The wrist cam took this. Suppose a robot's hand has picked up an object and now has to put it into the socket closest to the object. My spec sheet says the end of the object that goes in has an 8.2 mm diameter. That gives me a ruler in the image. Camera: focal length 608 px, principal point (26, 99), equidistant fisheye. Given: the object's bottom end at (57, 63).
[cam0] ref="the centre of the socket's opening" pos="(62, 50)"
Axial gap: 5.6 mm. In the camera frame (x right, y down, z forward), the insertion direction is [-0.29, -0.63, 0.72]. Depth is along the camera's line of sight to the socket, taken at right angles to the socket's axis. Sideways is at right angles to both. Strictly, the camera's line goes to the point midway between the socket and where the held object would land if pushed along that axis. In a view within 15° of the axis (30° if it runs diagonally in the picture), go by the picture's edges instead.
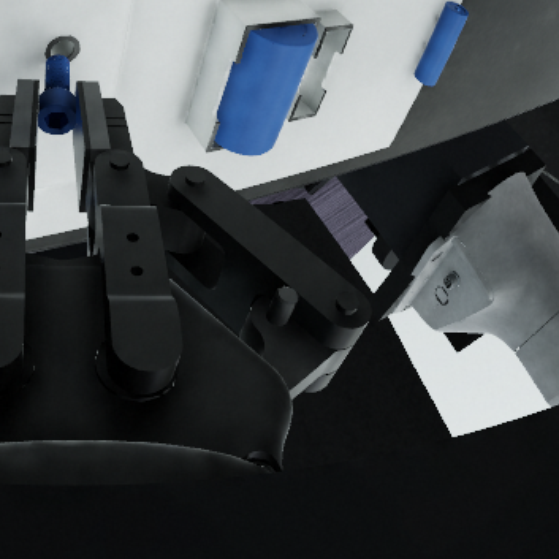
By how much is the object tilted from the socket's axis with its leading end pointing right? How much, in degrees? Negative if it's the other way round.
17.5
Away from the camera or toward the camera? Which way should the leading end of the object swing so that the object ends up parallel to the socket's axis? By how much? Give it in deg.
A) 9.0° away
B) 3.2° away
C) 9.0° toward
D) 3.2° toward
C
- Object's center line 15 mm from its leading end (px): (56, 91)
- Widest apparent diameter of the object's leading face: 24 px
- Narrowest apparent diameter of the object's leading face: 19 px
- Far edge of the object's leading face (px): (62, 72)
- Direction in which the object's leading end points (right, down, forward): [0.05, -0.65, 0.76]
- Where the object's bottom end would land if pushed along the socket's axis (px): (52, 53)
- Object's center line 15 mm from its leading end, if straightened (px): (72, 90)
